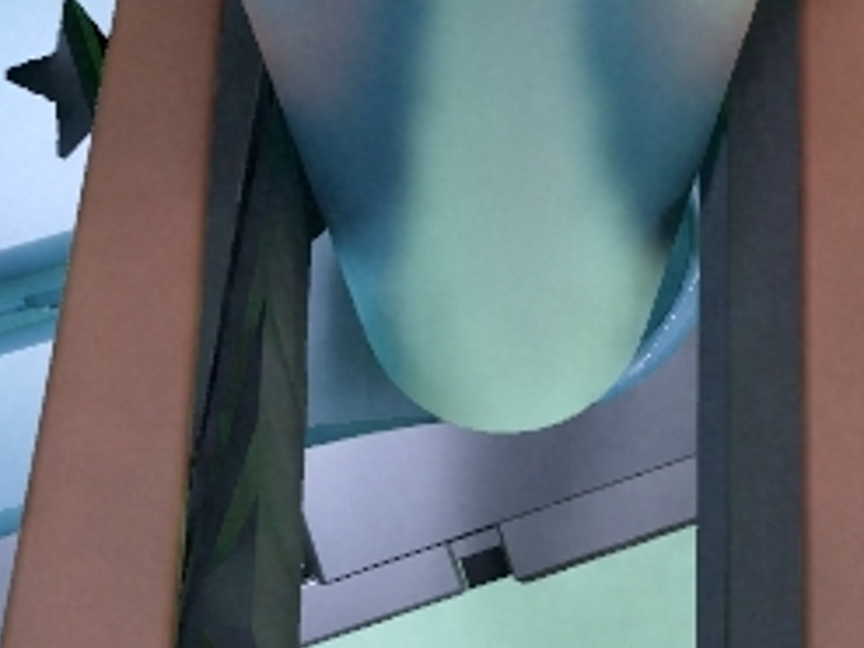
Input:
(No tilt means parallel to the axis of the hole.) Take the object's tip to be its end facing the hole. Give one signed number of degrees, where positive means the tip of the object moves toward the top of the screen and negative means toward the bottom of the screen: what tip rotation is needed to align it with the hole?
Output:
14

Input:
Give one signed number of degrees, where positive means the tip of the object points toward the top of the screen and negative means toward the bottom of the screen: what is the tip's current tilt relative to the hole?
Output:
-14

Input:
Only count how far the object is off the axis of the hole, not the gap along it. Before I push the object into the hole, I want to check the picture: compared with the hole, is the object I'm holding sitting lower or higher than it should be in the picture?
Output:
lower

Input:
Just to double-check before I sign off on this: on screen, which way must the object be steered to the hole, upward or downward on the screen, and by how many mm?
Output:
Upward, 3.6 mm

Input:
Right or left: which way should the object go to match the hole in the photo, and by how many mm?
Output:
Right, 2.0 mm

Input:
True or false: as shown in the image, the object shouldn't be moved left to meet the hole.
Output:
True

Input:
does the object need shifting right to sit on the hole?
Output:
yes
